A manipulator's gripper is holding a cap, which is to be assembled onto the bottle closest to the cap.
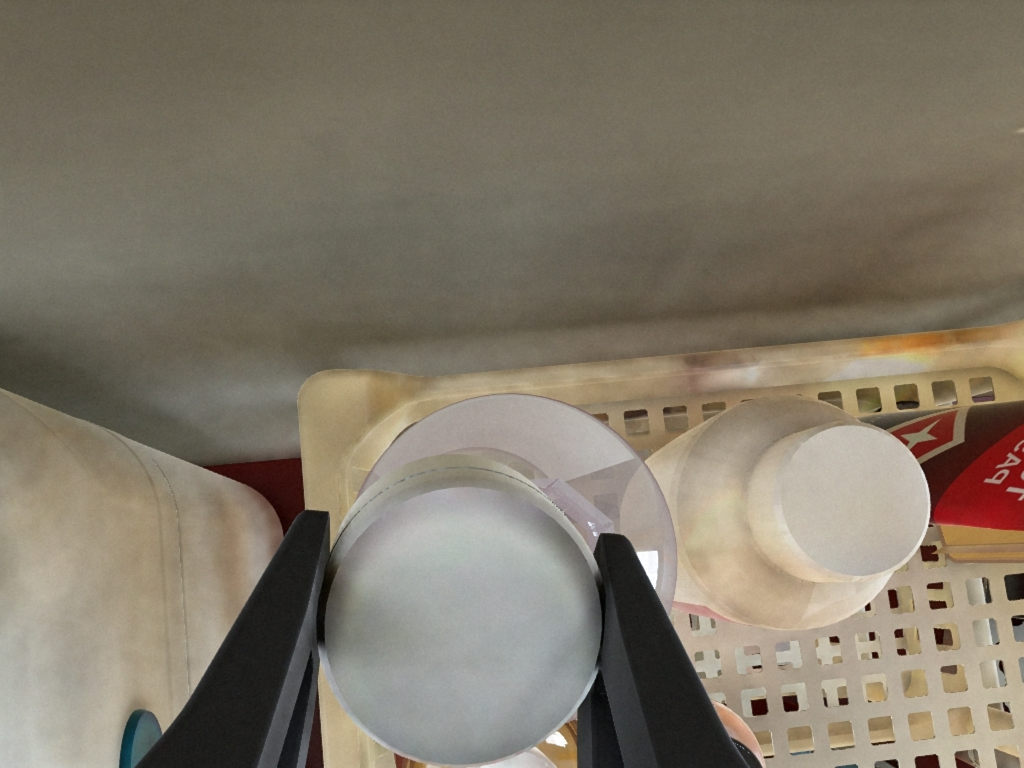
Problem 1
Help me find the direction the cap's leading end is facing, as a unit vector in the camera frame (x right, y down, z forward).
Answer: [-0.10, 0.00, 1.00]
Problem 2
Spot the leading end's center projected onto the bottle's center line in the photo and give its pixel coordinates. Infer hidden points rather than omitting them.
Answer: (545,565)
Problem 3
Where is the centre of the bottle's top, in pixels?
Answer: (533,565)
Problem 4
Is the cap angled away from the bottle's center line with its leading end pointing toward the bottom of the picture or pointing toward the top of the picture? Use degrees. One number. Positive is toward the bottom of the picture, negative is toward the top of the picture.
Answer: -10
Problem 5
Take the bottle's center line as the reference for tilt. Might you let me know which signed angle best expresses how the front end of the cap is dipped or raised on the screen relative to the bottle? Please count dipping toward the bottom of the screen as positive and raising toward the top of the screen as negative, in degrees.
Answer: -10°
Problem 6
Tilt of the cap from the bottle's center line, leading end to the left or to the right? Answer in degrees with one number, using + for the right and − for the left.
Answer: -2
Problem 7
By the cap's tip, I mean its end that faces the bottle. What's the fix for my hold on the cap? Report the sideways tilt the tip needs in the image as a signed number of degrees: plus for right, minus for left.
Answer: 2°
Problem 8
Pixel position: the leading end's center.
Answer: (453,578)
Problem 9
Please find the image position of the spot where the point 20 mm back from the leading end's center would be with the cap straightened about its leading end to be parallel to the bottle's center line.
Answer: (454,580)
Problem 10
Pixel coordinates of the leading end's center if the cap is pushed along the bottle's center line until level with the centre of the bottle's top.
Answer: (452,576)
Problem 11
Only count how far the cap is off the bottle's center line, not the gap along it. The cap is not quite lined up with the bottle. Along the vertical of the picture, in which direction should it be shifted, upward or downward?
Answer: Upward
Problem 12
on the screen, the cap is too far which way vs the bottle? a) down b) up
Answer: a
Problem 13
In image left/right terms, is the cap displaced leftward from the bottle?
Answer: Yes
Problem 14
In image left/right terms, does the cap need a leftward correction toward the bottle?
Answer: No
